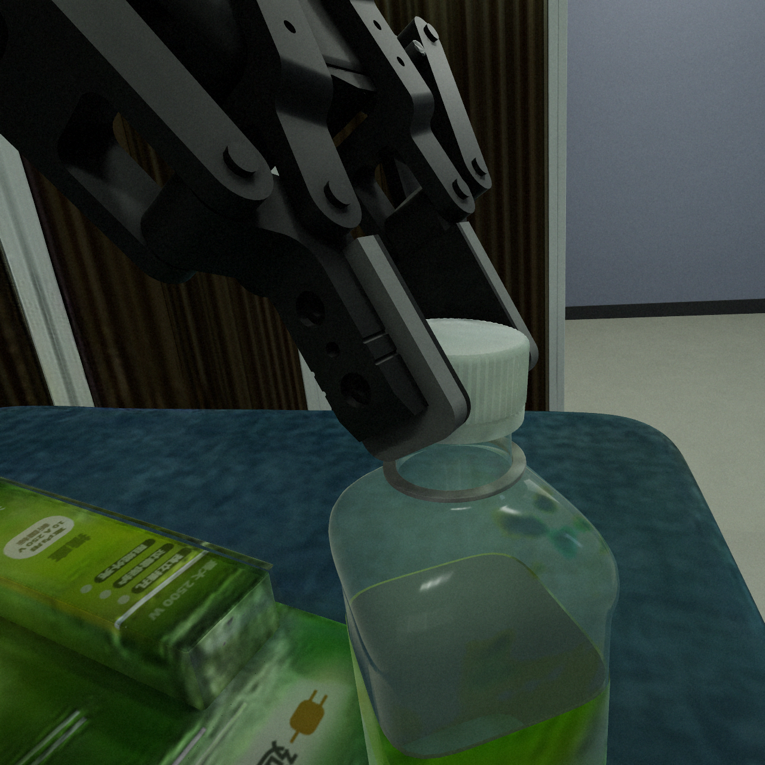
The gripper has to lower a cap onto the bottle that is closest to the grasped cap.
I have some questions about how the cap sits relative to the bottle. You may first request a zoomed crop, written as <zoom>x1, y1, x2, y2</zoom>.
<zoom>320, 270, 580, 530</zoom>
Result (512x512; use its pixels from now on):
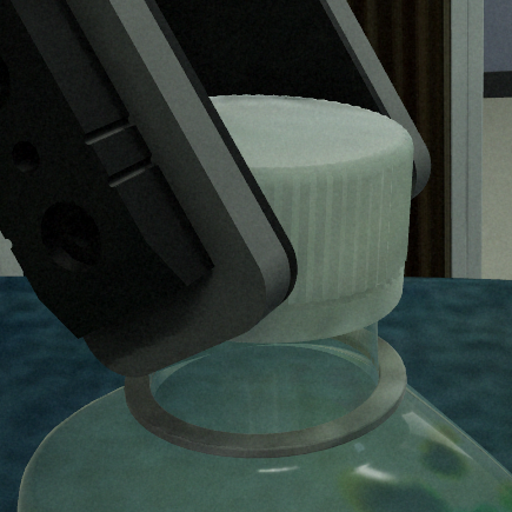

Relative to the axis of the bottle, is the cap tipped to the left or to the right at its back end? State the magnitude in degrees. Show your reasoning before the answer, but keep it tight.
Lower end at x=254, y=280
10 mm back along its center line: x=256, y=194
If it were straight, that would be at x=248, y=195
The difference has a component of 8.5 px to the right
At about 9.35 px/mm, that's 8.5 / 9.35 = 0.9 mm
Its back end leans asin(0.9 / 10) = 5° that way, so its lower end points to the left
Answer: 5° right

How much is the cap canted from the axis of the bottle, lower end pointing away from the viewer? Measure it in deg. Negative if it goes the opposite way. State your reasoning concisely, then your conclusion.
If it were straight, the cap would be seen about 66° from end-on
It's seen about 67° from end-on
Its back end leans 67 - 66 = 1° away from the viewer, so its lower end points toward the viewer
Answer: -1
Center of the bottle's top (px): x=262, y=372
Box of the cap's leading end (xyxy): [110, 229, 401, 344]
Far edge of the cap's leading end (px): x=250, y=229
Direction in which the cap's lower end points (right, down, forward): [0.01, 0.94, 0.34]
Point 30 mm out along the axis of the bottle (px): x=245, y=119
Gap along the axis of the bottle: 11.5 mm
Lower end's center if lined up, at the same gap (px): x=256, y=280
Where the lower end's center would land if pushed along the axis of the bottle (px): x=260, y=372
